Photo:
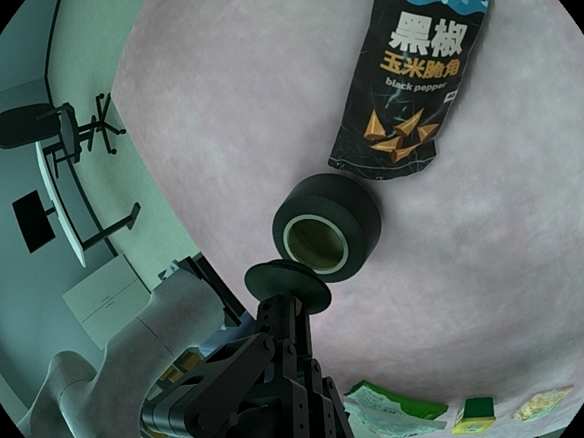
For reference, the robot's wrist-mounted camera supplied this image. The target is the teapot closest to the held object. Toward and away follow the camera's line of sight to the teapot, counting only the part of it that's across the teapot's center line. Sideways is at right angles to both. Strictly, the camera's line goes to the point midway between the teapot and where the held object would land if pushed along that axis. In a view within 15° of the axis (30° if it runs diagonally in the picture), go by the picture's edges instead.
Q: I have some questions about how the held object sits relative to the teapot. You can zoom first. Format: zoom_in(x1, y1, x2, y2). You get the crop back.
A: zoom_in(230, 190, 380, 340)
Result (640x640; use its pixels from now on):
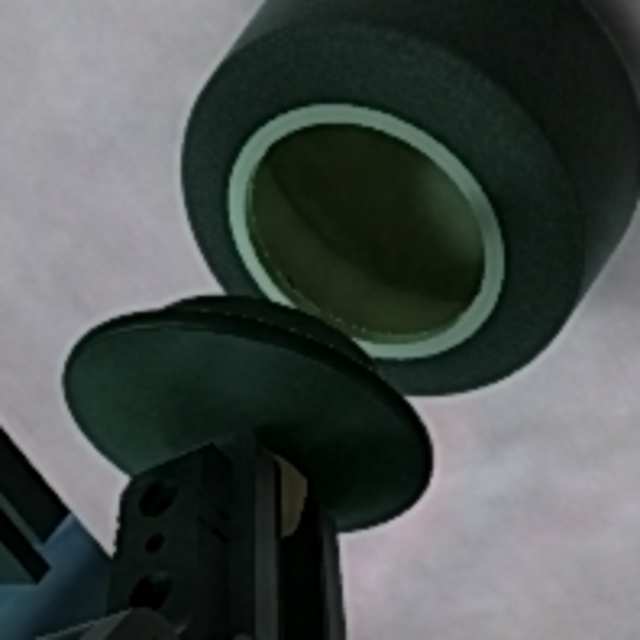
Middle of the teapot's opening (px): (359, 240)
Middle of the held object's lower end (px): (262, 377)
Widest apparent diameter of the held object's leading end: 255 px
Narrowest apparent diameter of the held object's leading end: 140 px
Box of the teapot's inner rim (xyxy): [243, 122, 485, 344]
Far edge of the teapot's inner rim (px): (306, 316)
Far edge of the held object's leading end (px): (220, 428)
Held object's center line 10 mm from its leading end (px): (246, 427)
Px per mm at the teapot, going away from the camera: 3.9
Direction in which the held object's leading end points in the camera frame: [0.25, -0.64, 0.73]
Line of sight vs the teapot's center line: 40 degrees
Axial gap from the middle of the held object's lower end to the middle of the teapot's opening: 42.2 mm
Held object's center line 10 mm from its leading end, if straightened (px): (233, 416)
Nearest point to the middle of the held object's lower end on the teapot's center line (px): (262, 376)
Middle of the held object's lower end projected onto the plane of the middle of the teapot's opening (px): (359, 241)
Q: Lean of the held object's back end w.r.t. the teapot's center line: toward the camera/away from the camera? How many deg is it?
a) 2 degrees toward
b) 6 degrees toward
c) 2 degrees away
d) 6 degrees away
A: d
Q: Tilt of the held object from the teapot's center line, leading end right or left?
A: Left
